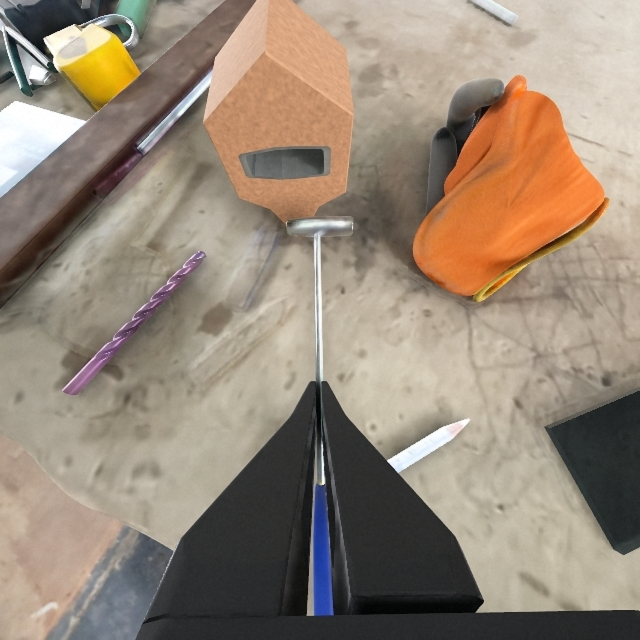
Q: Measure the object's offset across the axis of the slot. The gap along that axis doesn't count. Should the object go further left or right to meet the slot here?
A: left
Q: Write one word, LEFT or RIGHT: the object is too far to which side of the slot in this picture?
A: RIGHT
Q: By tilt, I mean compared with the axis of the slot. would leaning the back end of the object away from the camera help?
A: no
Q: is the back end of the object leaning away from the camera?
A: yes
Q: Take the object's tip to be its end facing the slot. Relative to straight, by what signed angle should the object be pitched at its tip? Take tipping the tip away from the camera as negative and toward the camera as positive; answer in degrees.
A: -8.6°
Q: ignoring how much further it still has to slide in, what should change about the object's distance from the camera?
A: make it closer
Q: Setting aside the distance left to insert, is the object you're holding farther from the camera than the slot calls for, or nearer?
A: Farther
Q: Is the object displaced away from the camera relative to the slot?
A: Yes
